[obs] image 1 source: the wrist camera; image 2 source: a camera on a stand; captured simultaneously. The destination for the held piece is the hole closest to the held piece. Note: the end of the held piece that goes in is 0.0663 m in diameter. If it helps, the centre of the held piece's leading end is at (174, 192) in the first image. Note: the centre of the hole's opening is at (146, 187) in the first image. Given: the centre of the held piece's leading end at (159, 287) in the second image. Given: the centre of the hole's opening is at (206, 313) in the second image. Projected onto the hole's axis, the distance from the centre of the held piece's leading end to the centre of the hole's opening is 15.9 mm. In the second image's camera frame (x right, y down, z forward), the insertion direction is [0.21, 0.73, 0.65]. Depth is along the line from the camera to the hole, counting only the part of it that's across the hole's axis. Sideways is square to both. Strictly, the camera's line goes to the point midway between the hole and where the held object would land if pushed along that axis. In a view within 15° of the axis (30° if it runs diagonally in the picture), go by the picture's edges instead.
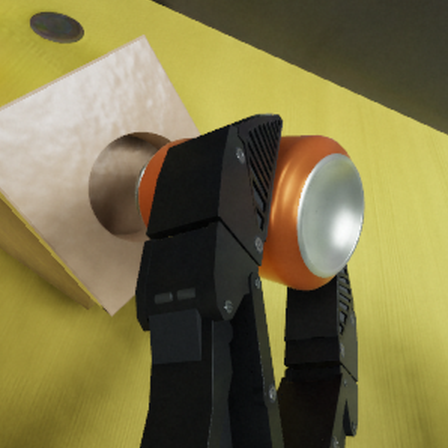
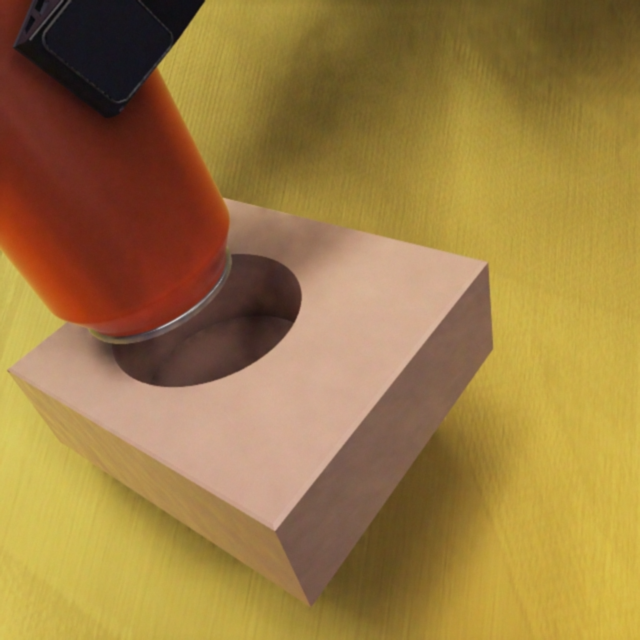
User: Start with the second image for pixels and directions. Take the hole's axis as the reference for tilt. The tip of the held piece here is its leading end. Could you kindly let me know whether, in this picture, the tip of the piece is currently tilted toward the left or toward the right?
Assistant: The tip is tilted toward the right.
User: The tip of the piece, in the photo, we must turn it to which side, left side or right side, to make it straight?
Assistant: left
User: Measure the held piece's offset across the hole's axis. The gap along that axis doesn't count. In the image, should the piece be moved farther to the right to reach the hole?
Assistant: Yes
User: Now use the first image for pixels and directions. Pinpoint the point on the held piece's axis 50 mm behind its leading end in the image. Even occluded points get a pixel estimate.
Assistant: (228, 200)
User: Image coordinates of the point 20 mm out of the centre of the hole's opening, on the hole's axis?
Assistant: (160, 189)
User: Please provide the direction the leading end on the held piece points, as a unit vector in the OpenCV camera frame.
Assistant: [-0.72, -0.08, 0.68]
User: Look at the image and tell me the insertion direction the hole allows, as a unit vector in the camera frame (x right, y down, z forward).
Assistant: [-0.64, -0.06, 0.76]
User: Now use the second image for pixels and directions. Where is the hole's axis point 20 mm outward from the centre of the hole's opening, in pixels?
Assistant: (187, 270)
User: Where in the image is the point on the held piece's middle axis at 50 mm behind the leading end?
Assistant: (80, 162)
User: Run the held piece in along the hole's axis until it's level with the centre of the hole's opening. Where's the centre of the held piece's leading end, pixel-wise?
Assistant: (175, 321)
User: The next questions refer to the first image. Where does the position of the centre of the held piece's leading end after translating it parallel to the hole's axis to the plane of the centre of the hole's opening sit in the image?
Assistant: (162, 190)
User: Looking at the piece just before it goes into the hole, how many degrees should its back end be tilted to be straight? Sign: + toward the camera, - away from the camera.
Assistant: +7°
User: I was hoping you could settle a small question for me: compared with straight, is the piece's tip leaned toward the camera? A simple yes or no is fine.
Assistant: Yes
